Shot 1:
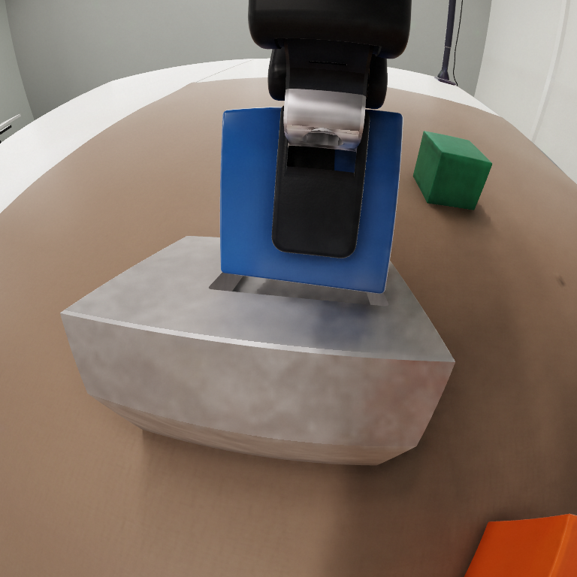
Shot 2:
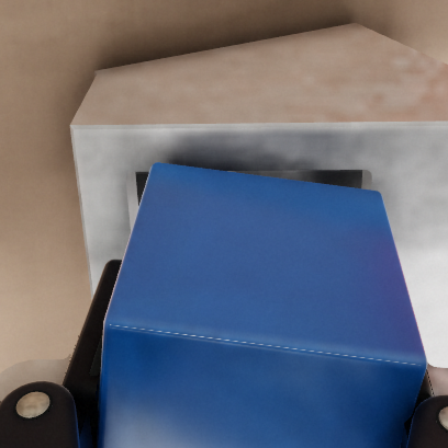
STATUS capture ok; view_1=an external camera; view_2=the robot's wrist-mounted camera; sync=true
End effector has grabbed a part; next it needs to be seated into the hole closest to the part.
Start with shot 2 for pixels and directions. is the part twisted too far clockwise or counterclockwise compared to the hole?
clockwise
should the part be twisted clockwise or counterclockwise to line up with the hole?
counterclockwise
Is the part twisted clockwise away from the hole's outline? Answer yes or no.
Yes
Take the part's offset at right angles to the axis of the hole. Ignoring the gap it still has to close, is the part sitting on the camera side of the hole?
Yes
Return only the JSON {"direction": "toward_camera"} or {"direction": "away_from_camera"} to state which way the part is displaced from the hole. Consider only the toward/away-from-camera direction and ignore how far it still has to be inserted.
{"direction": "toward_camera"}
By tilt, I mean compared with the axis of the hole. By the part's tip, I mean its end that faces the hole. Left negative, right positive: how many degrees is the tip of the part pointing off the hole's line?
2°
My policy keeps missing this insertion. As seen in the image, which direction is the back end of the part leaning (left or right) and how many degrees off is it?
Left, 2 degrees
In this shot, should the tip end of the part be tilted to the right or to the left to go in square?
It should be tilted to the left.
